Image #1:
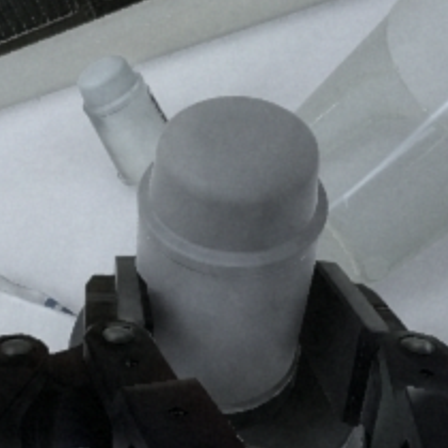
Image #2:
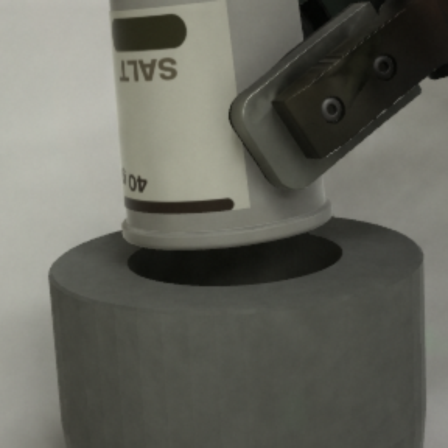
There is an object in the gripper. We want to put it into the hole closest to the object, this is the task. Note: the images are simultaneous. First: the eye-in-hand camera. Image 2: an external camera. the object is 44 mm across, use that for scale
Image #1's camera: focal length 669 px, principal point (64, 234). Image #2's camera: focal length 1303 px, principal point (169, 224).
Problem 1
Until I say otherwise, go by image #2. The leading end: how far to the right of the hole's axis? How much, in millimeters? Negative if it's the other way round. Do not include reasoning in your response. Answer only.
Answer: -1
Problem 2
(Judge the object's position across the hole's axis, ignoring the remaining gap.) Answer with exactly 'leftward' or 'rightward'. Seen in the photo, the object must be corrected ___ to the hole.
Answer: rightward
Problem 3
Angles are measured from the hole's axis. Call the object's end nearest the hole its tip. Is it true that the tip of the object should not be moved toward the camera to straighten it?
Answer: Yes
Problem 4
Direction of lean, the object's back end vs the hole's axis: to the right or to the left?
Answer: Left
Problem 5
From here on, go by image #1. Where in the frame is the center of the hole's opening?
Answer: (209, 353)
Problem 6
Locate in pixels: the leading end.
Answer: (211, 338)
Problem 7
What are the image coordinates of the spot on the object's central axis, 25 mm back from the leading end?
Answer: (220, 281)
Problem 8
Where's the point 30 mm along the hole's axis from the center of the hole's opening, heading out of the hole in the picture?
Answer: (211, 289)
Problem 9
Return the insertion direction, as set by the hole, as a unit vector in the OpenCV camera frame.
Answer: [0.15, 0.64, 0.75]
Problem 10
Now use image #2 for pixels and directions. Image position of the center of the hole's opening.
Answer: (234, 255)
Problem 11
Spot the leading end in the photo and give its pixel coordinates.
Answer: (227, 227)
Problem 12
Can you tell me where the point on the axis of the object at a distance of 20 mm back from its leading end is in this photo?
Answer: (218, 132)
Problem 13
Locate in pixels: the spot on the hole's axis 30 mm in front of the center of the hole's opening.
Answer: (226, 114)
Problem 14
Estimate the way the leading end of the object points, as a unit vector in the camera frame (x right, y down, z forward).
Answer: [0.11, 0.98, 0.18]
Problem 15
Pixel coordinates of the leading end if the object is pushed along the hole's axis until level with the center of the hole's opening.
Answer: (229, 255)
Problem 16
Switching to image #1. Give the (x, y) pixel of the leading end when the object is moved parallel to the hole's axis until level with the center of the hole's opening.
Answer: (211, 350)
